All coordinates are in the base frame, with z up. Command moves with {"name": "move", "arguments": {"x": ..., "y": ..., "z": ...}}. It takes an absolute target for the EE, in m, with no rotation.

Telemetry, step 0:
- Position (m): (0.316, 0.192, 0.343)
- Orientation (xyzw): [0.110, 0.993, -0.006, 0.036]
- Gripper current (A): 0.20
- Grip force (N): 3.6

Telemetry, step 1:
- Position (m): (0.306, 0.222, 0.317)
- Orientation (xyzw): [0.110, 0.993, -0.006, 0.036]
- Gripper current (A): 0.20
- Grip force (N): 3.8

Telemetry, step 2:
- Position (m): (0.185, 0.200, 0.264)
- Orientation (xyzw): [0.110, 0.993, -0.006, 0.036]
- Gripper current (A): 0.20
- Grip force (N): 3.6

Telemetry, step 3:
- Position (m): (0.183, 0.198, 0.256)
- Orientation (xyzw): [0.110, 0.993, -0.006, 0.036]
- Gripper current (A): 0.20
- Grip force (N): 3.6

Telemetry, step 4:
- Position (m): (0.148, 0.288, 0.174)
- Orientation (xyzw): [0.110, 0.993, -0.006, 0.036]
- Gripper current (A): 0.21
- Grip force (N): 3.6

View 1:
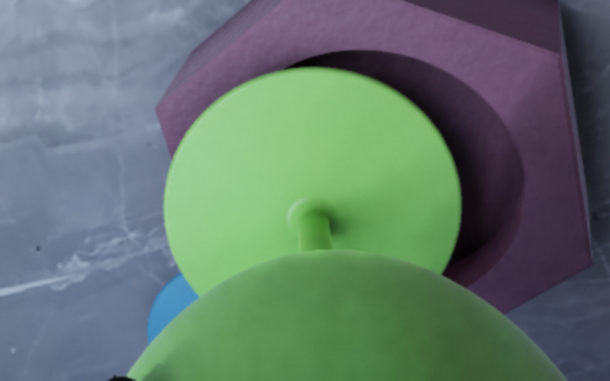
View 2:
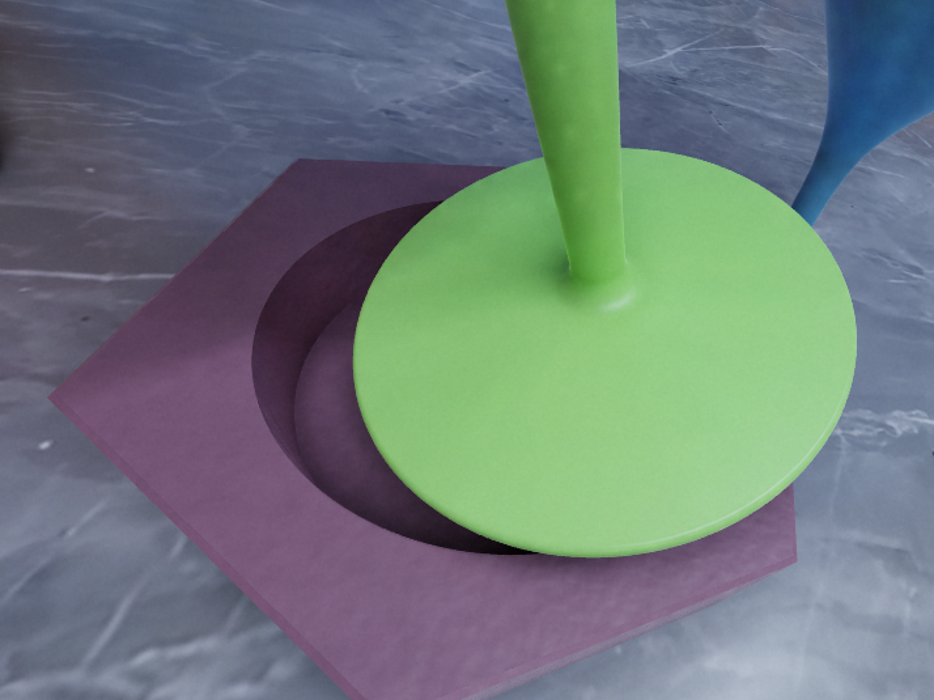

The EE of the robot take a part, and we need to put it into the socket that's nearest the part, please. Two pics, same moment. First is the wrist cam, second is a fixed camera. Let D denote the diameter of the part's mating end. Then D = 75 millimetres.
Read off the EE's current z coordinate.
0.174 m

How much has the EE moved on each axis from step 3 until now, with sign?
(-0.035, 0.090, -0.082)
